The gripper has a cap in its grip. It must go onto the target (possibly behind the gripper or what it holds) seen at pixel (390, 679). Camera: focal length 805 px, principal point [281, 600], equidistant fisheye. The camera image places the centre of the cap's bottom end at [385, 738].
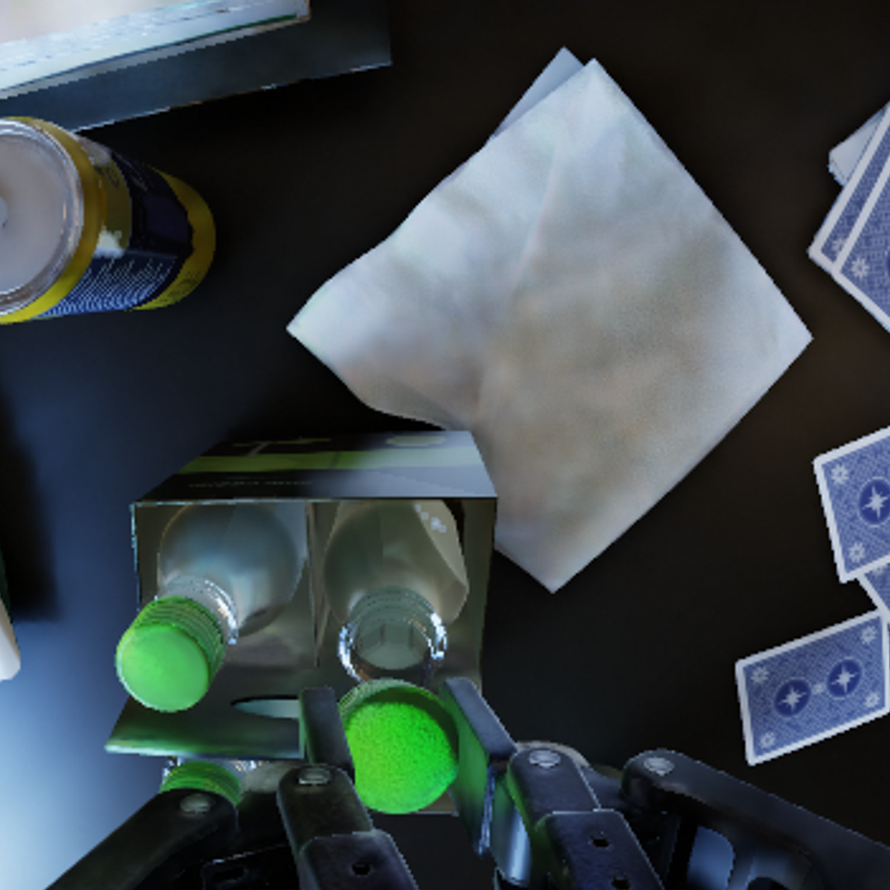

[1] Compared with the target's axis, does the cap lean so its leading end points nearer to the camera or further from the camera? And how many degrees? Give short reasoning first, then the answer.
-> Leading end at [385, 738]
10 mm back along its center line: [394, 745]
If it were straight, that would be at [383, 764]
The difference has a component of 16.6 px nearer to the camera
At about 4.16 px/mm, that's 16.6 / 4.16 = 4.0 mm
Its tail end leans asin(4.0 / 10) = 24° that way, so its leading end points further from the camera
=> 24 degrees further
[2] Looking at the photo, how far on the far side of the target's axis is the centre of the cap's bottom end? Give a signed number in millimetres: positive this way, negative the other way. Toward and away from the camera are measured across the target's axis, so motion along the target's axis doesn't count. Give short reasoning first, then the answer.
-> Leading end at [385, 738], target at [390, 679]
Gap along the axis ≈ 26.9 mm
Pushed straight on, it lands at [389, 681]
Its miss has a component of 2.0 px further from the camera
Scale that way ≈ 3.66 px/mm
Offset = 2.0 / 3.66 = 0.5 mm
=> 0.5
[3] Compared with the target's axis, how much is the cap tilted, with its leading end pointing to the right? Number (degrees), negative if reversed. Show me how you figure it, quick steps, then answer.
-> Leading end at [385, 738]
10 mm back along its center line: [394, 745]
If it were straight, that would be at [383, 764]
The difference has a component of 9.1 px to the right
At about 4.95 px/mm, that's 9.1 / 4.95 = 1.8 mm
Its tail end leans asin(1.8 / 10) = 10° that way, so its leading end points to the left
=> -10
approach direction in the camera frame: [0.15, -0.37, 0.92]
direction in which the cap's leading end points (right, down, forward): [-0.05, 0.03, 1.00]
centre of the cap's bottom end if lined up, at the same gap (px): [386, 736]
